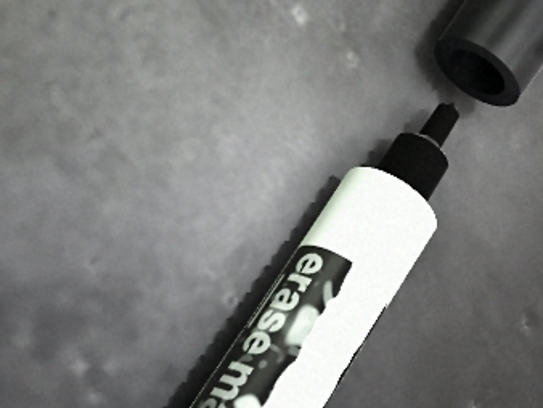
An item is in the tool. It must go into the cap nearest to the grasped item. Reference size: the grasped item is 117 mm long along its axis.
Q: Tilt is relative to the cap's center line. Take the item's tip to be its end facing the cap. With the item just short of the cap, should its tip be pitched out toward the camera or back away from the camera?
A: Out toward the camera
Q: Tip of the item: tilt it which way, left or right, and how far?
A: 2° to the right
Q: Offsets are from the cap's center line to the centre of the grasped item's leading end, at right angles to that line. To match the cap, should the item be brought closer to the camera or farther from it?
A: Closer
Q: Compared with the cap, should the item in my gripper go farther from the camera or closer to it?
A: It should go closer to the camera.
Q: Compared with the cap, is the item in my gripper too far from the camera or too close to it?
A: It's too far from the camera.
